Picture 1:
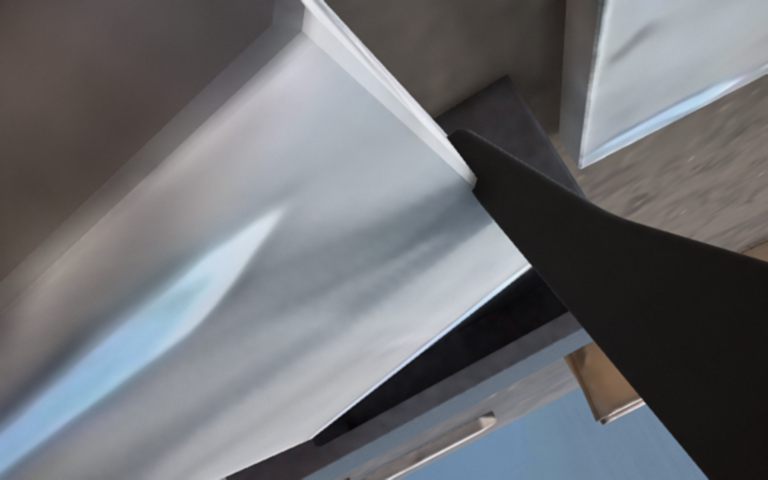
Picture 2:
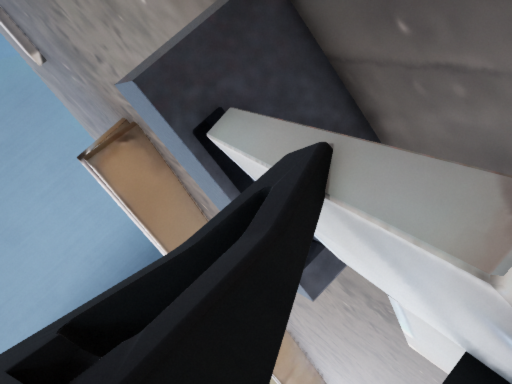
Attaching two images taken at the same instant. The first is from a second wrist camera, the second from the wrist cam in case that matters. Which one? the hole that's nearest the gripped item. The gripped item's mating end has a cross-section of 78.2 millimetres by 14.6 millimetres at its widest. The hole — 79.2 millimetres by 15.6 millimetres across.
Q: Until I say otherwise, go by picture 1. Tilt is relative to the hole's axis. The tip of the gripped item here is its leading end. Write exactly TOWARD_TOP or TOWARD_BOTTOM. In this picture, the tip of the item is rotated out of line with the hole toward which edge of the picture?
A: TOWARD_TOP

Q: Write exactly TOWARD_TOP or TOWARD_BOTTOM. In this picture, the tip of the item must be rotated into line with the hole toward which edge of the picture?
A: TOWARD_BOTTOM

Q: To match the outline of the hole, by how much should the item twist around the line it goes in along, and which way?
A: Clockwise, 8°.

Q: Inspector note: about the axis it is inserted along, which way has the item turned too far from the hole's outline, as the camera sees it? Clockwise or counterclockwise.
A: counterclockwise

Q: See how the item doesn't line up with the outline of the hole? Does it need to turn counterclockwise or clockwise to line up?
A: clockwise

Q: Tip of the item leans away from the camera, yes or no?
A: Yes

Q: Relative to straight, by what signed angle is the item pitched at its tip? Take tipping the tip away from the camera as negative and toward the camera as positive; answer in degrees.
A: -5°

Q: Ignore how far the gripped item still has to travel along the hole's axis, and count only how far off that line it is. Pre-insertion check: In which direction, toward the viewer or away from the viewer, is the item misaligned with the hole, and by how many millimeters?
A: Away from the viewer, 5 mm

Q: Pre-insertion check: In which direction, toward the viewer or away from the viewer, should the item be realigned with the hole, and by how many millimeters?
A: Toward the viewer, 5 mm

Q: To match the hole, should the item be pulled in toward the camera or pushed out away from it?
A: Pulled in

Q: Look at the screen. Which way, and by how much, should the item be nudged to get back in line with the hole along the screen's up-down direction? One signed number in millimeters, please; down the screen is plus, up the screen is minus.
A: +4 mm

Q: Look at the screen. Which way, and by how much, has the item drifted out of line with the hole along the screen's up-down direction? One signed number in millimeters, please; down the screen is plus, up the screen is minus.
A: -4 mm

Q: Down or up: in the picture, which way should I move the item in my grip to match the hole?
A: down
